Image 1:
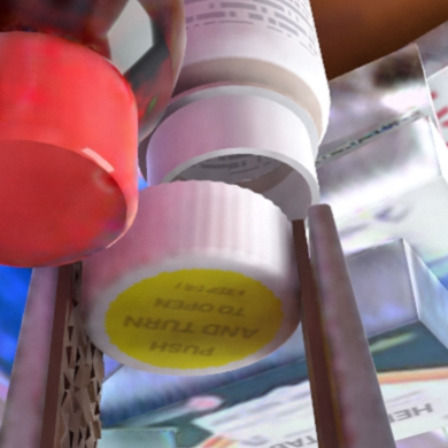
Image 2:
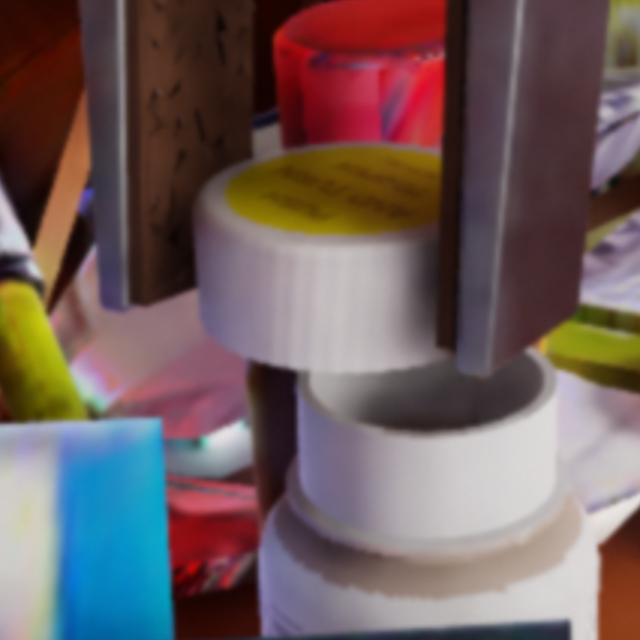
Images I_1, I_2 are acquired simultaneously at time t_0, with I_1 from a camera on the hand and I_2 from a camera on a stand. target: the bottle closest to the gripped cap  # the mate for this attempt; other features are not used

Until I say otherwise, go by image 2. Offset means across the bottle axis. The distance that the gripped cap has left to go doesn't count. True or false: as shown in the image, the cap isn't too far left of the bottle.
False
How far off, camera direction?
3.2 mm too far from the camera.
